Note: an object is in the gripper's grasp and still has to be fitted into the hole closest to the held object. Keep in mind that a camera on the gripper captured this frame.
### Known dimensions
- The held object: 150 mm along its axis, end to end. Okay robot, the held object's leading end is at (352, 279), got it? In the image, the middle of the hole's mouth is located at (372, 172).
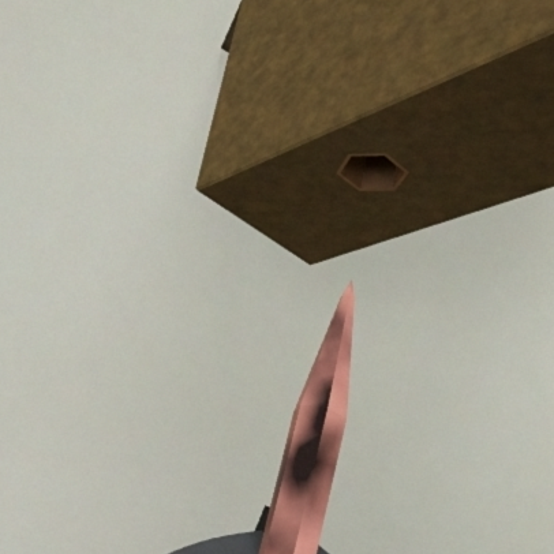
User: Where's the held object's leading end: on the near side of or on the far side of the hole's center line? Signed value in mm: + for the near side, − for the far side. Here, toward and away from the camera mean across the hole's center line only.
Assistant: +2
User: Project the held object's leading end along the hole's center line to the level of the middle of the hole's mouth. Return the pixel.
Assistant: (371, 164)
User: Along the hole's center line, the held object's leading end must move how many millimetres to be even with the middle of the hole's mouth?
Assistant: 19 mm
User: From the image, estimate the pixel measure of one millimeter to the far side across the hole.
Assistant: 4.0
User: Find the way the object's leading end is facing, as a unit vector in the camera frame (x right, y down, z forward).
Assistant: [0.23, -0.91, 0.35]
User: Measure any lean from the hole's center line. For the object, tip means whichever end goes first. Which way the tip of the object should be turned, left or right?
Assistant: It should be turned to the left.
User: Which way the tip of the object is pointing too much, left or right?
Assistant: It points too much to the right.
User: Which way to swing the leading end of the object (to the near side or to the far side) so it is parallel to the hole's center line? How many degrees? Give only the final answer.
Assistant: 1° to the far side
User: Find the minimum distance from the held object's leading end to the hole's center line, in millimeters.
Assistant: 2
